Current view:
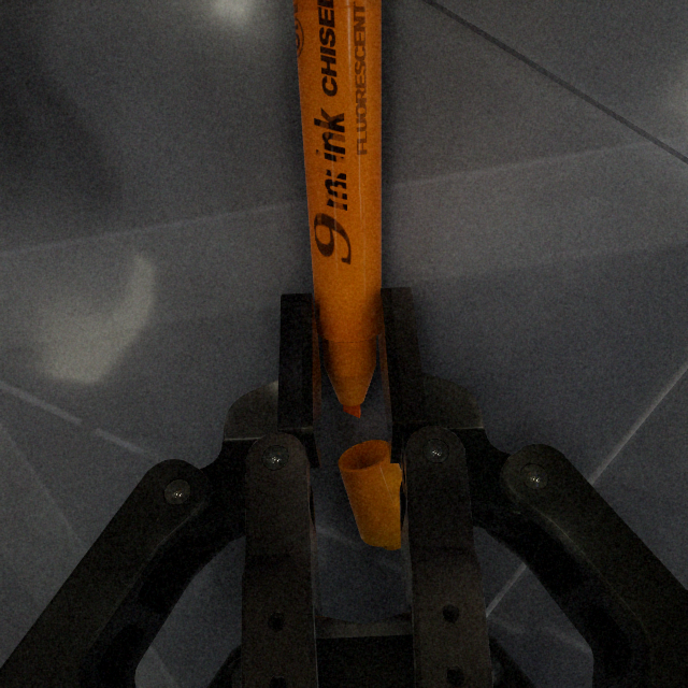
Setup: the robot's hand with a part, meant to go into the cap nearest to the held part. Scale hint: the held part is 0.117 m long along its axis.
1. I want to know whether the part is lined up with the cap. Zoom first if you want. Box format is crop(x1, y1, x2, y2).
crop(250, 300, 440, 490)
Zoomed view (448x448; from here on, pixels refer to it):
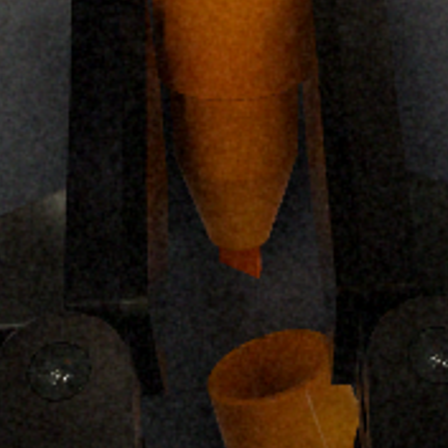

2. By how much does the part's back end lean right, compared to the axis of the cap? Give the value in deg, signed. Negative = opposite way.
15

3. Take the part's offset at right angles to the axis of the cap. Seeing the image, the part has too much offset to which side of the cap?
The right

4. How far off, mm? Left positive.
-1 mm

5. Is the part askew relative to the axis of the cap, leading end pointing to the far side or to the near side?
Far side

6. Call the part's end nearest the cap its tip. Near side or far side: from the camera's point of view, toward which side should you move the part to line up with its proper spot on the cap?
Near side

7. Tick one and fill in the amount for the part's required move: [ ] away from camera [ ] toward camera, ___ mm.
Toward camera, 2 mm
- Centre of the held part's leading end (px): (245, 273)
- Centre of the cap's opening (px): (270, 365)
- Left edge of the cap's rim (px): (215, 385)
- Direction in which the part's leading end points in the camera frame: [0.04, 0.91, 0.41]
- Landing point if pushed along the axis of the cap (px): (275, 356)
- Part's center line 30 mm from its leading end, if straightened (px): (162, 41)
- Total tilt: 17°
